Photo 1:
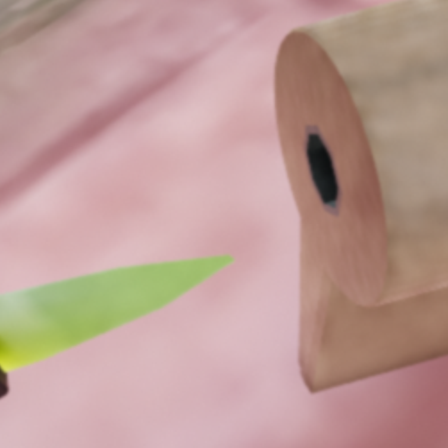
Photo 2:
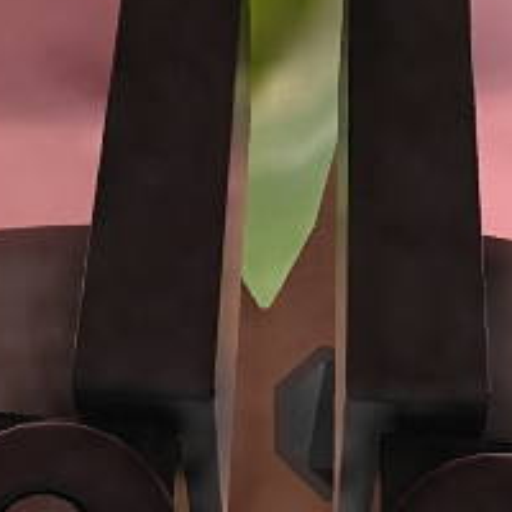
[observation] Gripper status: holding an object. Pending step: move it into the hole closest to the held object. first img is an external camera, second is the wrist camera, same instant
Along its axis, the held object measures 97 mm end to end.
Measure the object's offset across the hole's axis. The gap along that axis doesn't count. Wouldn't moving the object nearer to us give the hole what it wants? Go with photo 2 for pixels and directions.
Yes
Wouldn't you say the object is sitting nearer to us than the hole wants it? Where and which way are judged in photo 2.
No
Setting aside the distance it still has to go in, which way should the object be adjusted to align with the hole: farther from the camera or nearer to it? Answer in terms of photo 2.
Nearer
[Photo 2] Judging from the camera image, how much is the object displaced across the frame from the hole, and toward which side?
9.1 mm toward the left
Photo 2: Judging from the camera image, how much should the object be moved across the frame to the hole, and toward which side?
9.1 mm toward the right
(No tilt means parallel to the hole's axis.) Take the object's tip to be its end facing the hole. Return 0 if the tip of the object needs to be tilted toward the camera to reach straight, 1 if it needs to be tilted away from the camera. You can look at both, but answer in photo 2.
1
